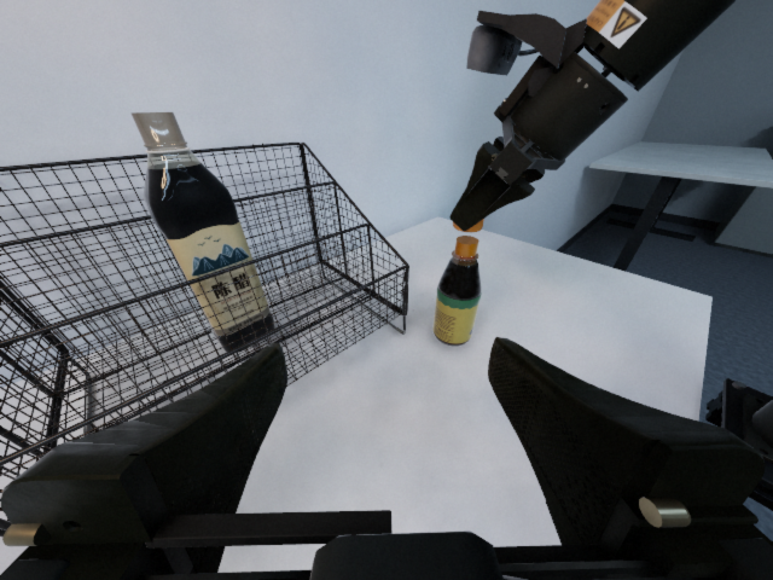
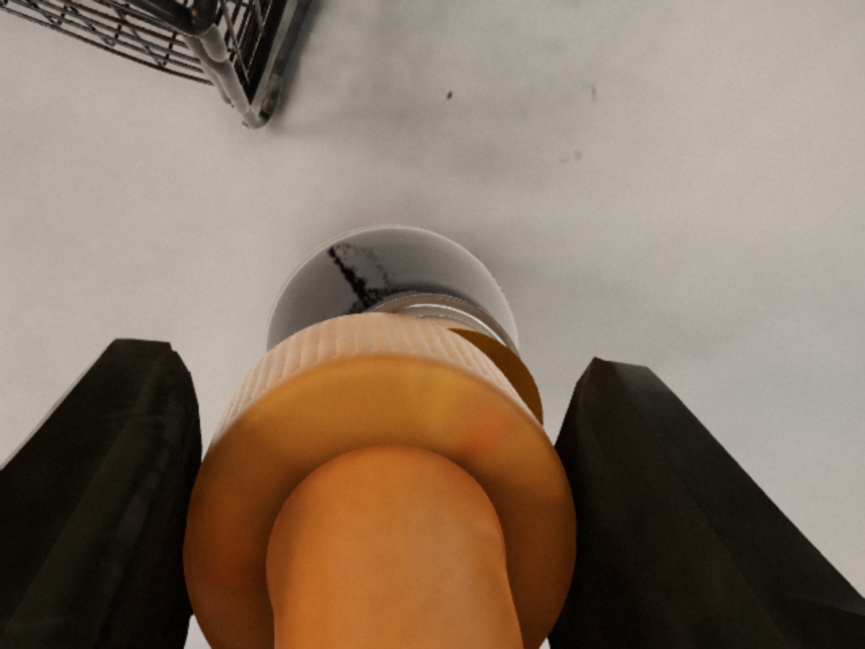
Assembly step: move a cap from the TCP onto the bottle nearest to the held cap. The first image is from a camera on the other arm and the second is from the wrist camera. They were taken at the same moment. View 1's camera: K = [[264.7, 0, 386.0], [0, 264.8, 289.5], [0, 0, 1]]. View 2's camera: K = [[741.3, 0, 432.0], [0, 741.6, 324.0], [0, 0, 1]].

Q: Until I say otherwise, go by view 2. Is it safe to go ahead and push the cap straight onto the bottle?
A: Not yet. Swing the cap's rear end 2° right, pivoting on its leading end. Move the cap 11.2 mm right. Then slide it straight on.
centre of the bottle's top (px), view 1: (467,240)
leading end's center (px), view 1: (467,226)
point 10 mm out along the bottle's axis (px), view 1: (469,231)
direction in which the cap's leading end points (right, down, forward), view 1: [0.00, 0.79, 0.61]
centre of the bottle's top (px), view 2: (449,425)
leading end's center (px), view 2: (375,468)
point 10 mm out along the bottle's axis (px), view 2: (464,445)
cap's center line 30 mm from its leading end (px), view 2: (396,629)
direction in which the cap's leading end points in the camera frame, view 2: [-0.12, -0.13, 0.98]
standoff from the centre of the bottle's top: 20.3 mm
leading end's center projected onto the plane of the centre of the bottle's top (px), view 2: (362,421)
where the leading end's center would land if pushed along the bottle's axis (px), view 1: (464,243)
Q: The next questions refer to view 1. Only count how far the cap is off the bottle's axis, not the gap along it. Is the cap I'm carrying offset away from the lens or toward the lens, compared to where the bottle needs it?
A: It's offset toward the lens.
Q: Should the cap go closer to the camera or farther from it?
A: Farther
